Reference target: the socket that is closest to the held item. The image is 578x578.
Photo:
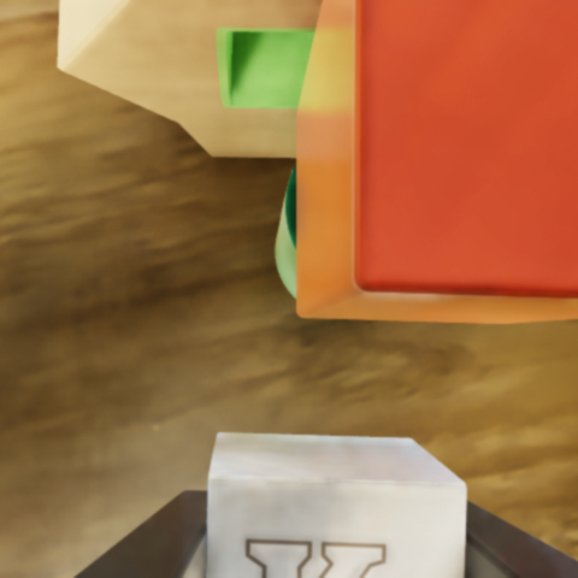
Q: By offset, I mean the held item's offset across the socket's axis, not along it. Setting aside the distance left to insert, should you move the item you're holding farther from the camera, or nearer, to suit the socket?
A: Farther
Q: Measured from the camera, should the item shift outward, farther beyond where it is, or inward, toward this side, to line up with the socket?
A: Outward
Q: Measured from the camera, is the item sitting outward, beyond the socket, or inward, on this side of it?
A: Inward
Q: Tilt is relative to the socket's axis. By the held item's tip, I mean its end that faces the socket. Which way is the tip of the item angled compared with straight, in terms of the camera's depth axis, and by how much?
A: Toward the camera, 3°
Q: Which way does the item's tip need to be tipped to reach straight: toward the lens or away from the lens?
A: Away from the lens, by 3°.
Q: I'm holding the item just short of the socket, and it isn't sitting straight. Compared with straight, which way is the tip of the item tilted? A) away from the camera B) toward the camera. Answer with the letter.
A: B
